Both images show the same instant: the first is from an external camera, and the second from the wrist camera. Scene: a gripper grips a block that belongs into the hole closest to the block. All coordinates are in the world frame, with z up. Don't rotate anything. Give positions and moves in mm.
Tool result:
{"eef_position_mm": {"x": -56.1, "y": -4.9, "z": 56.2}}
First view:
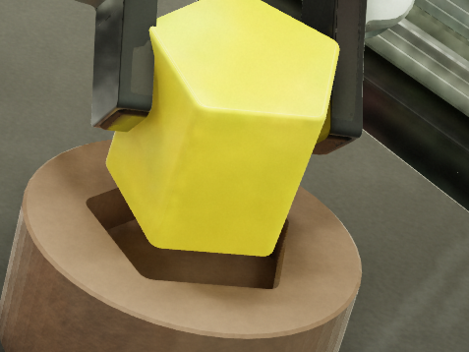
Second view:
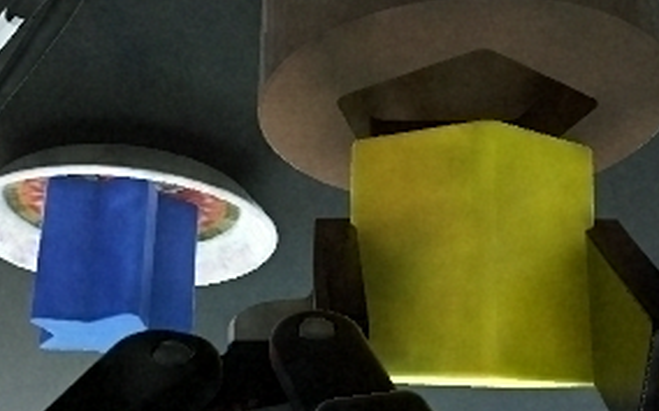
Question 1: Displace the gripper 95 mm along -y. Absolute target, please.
{"x": -56.1, "y": -99.9, "z": 56.2}
